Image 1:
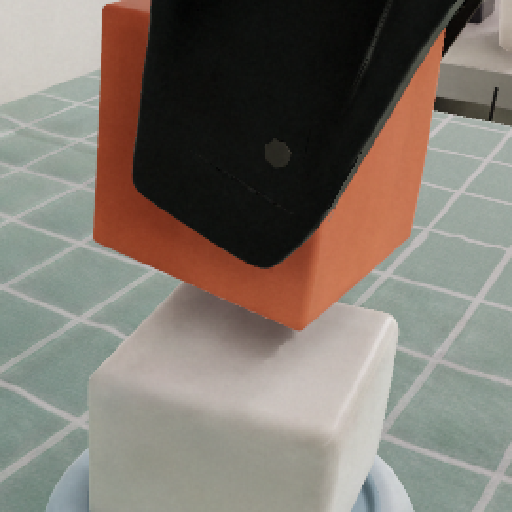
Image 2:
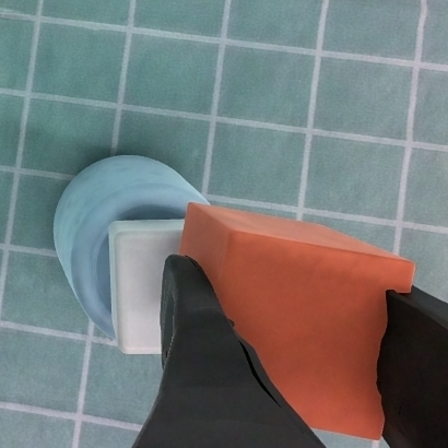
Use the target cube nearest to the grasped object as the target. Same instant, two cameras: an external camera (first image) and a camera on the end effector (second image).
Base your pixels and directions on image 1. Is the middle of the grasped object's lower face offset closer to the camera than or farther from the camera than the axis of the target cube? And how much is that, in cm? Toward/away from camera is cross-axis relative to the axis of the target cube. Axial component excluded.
1.66 cm farther
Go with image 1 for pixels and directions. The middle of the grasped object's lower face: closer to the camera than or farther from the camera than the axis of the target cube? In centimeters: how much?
1.66 cm farther
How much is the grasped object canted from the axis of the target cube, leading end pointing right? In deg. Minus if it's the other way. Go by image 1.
-4
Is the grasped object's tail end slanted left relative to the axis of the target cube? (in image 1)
No
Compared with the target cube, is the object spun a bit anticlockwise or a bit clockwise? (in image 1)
clockwise
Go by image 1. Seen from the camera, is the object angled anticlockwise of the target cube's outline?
No
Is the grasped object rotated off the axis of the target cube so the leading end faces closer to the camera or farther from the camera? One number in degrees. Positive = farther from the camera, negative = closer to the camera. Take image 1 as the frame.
1
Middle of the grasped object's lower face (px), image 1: (257, 241)
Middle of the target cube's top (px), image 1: (253, 342)
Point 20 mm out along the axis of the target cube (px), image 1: (262, 206)
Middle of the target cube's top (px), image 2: (177, 293)
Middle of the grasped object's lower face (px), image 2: (241, 277)
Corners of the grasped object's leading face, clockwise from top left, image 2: (187, 200), (321, 224), (296, 355), (163, 330)
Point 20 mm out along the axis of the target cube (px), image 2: (194, 317)
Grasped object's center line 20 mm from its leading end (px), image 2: (273, 306)
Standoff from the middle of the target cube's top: 0.67 cm
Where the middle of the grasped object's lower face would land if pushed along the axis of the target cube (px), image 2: (233, 271)
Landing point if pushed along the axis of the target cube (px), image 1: (255, 281)
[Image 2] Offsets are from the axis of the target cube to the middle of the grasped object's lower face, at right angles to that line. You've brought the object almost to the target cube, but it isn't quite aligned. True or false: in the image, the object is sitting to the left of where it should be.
False
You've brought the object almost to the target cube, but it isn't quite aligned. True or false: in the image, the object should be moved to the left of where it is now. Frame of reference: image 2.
True
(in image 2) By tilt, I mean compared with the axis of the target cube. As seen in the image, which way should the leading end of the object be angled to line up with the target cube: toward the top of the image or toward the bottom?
bottom
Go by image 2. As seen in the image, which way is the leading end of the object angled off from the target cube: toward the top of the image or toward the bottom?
top
